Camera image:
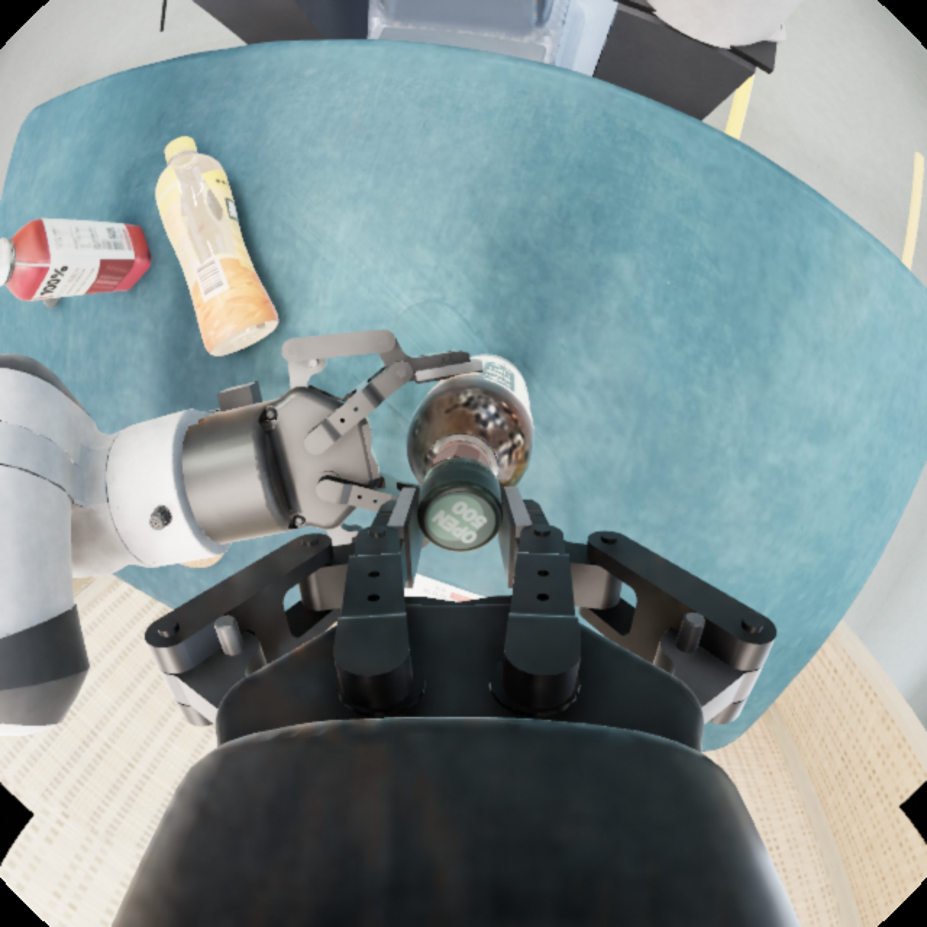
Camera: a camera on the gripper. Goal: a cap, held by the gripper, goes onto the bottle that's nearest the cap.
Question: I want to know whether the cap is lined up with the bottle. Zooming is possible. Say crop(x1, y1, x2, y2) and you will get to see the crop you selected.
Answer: crop(420, 410, 570, 560)
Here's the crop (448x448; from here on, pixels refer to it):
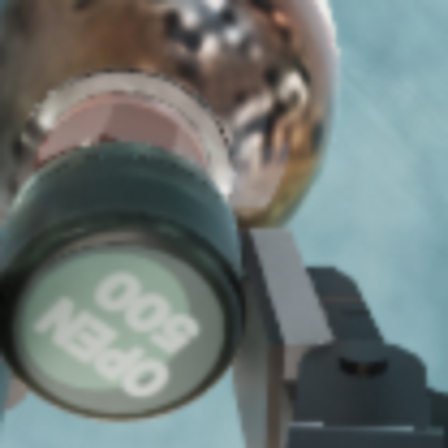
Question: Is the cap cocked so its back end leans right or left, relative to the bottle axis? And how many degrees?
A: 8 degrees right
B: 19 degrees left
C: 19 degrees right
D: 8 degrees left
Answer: A
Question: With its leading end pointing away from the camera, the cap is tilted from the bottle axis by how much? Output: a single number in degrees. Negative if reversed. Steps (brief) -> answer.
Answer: If it were straight, the cap would be seen about 24° from end-on
It's seen about 32° from end-on
Its back end leans 32 - 24 = 8° away from the camera, so its leading end points towards the camera
=> -8
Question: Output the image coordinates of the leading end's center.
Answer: (120, 243)
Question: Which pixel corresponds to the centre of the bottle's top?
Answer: (109, 222)
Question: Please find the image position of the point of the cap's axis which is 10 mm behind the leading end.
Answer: (120, 288)
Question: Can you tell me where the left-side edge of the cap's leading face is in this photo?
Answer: (5, 219)
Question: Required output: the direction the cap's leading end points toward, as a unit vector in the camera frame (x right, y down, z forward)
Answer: [0.00, -0.48, 0.88]
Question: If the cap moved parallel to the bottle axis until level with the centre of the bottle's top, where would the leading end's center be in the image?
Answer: (126, 222)
